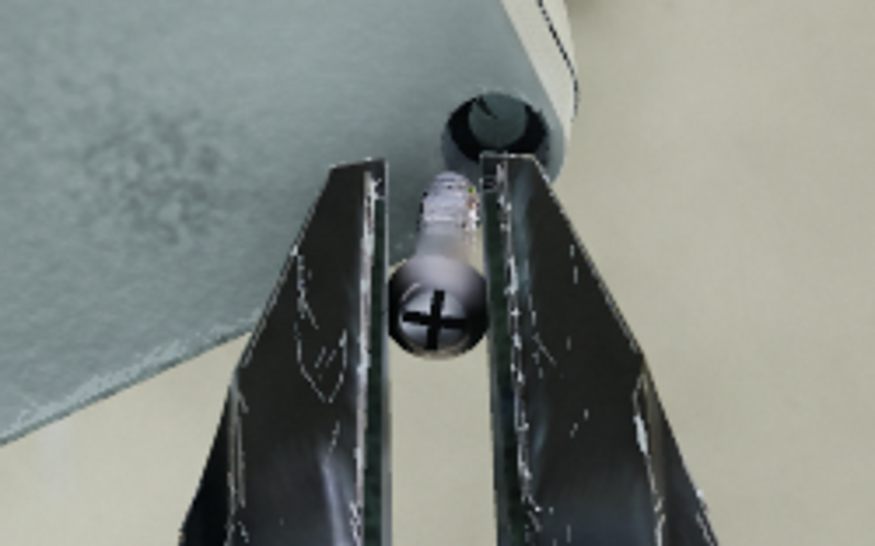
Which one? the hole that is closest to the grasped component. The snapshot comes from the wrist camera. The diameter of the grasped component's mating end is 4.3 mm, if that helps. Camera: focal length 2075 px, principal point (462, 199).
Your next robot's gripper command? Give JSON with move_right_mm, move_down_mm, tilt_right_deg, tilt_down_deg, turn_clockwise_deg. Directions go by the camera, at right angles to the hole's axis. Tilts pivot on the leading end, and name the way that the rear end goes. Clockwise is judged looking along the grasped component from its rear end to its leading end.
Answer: {"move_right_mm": 3.2, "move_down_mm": -3.2, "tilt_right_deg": 0, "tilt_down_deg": -5, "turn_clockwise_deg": 0}

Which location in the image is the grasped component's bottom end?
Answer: (450, 195)

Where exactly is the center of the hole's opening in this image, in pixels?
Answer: (494, 147)

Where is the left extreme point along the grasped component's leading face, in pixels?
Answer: (422, 194)

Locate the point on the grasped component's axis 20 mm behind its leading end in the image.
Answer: (438, 296)

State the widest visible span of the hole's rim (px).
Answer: 108 px

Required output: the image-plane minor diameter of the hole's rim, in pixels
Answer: 104 px

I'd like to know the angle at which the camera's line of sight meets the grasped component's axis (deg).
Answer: 20°

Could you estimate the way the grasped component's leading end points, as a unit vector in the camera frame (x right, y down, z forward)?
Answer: [0.04, -0.34, 0.94]

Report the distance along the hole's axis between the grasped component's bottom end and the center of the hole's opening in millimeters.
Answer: Unclear from nearly end-on: roughly 0 to 6 mm. A side view would settle it.

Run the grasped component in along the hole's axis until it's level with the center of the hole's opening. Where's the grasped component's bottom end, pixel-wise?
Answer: (452, 187)
